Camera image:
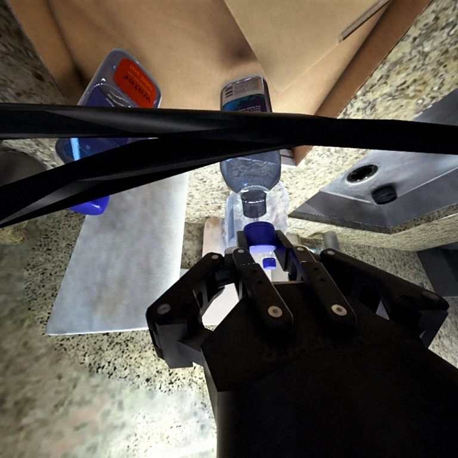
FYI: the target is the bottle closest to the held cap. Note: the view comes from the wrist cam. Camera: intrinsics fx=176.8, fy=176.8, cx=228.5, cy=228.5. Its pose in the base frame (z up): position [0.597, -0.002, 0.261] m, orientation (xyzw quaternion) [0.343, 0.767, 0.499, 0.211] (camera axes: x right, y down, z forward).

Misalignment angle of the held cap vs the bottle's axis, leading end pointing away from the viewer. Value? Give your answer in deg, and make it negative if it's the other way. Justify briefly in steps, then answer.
If it were straight, the held cap would be seen about 66° from end-on
It's seen about 67° from end-on
Its tail end leans 67 - 66 = 1° away from the viewer, so its leading end points toward the viewer
=> -1
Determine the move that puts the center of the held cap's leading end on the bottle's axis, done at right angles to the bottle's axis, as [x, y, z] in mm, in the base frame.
[-1.4, -5.1, 0.0]
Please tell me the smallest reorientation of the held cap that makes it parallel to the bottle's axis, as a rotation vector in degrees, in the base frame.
[1, -1, 0]
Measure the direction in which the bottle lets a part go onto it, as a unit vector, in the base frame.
[0.00, 0.00, -1.00]
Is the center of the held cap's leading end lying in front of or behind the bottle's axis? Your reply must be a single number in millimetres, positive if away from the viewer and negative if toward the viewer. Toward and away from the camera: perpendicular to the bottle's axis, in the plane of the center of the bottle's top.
4.9
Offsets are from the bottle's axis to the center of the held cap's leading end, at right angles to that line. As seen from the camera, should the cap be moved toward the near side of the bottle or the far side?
near
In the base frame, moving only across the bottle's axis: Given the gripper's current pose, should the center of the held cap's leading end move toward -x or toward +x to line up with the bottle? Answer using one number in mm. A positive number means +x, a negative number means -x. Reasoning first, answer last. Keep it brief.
Move to the right ≈ -2.0 mm, along [-0.80, 0.60, 0.00]
Move away from the viewer ≈ -4.9 mm, along [0.60, 0.80, 0.00]
x: -2.0 × -0.8 + -4.9 × 0.6 = -1.3 mm
=> -1.3
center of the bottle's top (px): [254, 212]
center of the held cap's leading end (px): [258, 227]
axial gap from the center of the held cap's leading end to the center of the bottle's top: 13.7 mm
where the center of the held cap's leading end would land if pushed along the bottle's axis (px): [257, 214]
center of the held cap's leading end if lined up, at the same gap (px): [256, 225]
